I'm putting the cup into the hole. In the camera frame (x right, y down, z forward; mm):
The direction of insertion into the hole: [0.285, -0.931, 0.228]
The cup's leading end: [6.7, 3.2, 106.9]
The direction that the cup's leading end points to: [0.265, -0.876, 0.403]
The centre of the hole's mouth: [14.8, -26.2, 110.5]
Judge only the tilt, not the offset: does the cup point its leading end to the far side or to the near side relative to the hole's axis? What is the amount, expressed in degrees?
far side, 11 degrees

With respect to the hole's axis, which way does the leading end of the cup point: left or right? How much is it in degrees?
left, 1 degree

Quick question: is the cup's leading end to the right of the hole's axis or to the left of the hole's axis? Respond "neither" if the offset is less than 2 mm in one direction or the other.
neither

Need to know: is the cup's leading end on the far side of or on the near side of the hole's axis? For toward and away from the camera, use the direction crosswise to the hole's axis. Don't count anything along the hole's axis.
far side
